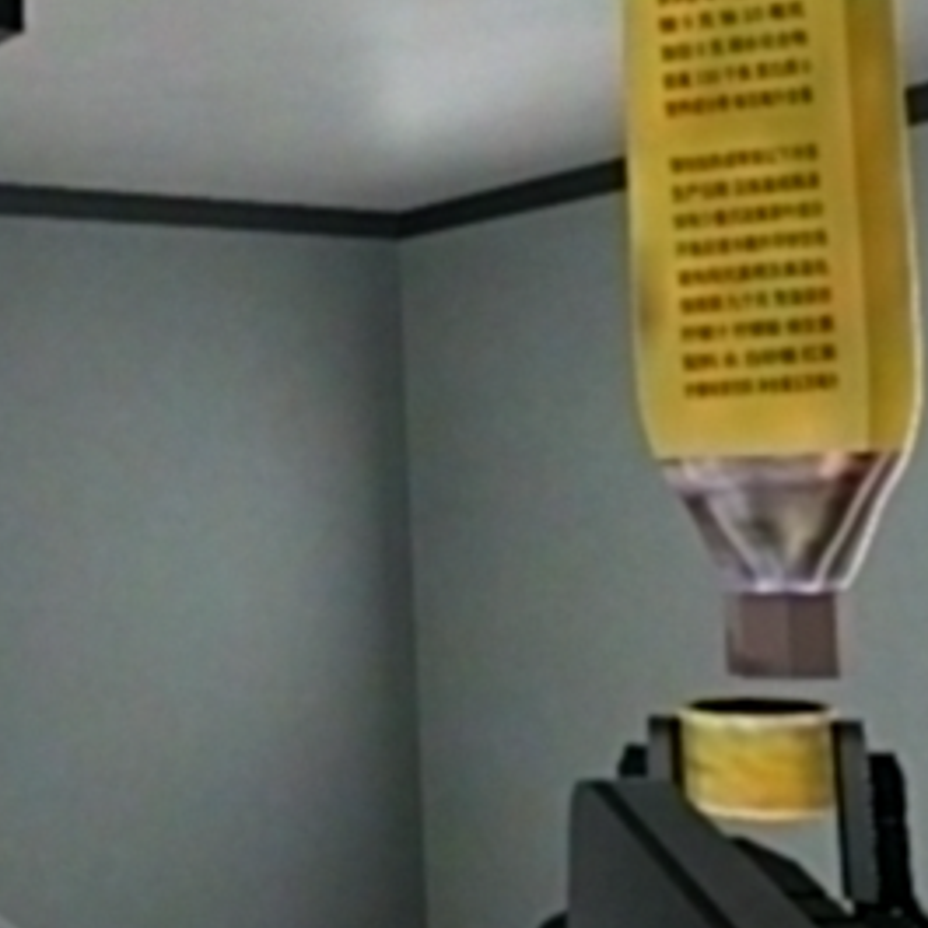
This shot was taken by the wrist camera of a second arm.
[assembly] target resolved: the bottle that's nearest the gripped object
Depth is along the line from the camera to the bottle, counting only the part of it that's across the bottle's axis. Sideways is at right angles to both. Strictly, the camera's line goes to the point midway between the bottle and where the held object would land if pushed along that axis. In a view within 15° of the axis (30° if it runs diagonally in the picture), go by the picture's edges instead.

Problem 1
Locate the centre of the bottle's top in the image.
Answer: [791, 674]
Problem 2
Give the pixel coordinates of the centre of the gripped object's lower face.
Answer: [755, 706]
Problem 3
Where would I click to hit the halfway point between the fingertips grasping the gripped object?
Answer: [757, 748]
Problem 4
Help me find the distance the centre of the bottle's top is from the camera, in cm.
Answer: 42.8 cm
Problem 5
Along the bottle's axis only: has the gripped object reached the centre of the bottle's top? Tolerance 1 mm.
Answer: no
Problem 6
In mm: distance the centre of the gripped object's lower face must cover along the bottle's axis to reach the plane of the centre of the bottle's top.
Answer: 7 mm
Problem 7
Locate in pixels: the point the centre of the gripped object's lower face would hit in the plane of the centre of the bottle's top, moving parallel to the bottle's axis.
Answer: [753, 674]
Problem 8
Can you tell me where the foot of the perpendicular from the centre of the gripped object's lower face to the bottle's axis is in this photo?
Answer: [793, 706]
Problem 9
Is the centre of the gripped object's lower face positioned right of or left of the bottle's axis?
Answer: left
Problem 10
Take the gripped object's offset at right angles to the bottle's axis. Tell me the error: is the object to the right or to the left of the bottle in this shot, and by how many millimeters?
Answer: To the left, 8 millimeters
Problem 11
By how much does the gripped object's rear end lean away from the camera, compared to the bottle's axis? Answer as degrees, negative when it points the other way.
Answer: 1
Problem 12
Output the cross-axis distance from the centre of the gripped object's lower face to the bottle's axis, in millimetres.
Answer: 8
